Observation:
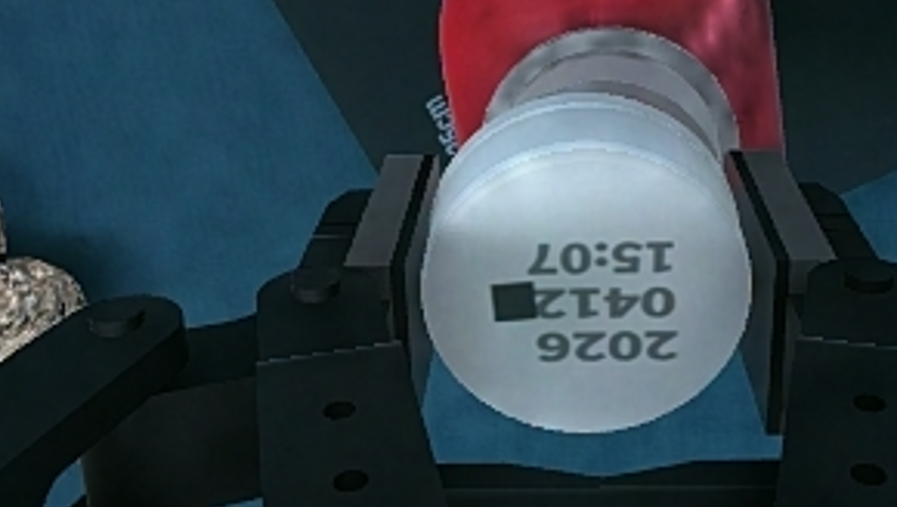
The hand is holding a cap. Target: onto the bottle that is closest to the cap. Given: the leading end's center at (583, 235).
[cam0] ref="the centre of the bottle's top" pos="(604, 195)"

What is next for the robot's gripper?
Tilt the cap's back end 5.7° left and 2.5° to the near side, pivoting on its leading end. Shift the cap 0.0021 m right and 0.0011 m to the near side. Then slide it straight on.
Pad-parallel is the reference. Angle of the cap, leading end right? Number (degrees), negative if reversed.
0.0
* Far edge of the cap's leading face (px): (563, 364)
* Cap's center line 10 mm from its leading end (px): (585, 271)
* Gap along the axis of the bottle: 0.0122 m
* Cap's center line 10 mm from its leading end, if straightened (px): (577, 267)
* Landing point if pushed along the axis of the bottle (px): (588, 200)
